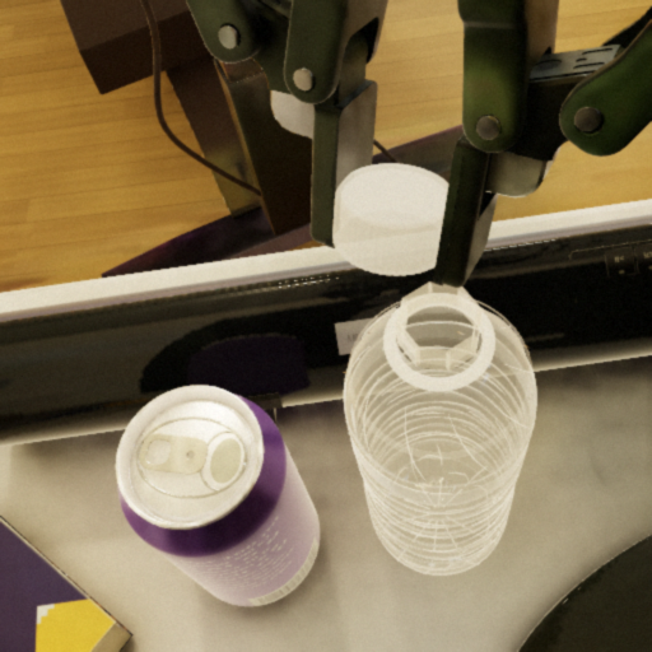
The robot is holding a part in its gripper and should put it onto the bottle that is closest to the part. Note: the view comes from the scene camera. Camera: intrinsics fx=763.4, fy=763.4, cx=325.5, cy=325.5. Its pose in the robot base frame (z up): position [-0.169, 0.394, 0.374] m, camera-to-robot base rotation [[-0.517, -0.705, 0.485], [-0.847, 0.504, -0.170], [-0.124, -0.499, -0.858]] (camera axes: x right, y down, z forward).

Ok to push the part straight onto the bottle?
No. Swing the part's tail end 8° to the left and 18° toward the viewer, pivoting on its leading end. Shift the part 11.5 mm to the right and 5.0 mm toward the viewer. Then push it straight on.
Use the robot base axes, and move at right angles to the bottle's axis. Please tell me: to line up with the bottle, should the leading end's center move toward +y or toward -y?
-y
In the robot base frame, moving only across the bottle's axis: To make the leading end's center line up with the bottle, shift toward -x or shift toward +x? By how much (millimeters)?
-x, 10.5 mm
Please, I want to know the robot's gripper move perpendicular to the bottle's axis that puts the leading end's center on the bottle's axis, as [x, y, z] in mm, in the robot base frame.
[-10.5, -6.9, 0.0]
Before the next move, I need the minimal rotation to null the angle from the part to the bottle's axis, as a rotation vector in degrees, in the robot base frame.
[-16, -11, 0]
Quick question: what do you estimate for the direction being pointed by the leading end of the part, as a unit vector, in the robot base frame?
[-0.18, 0.28, -0.94]
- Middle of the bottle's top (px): (439, 317)
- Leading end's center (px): (391, 239)
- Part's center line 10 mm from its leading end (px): (395, 205)
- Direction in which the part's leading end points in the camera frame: [-0.02, 0.74, 0.67]
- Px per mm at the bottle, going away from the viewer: 3.1
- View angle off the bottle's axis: 31°
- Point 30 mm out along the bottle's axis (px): (439, 254)
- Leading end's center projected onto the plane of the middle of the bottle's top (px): (397, 303)
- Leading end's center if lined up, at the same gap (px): (439, 254)
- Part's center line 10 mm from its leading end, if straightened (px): (389, 214)
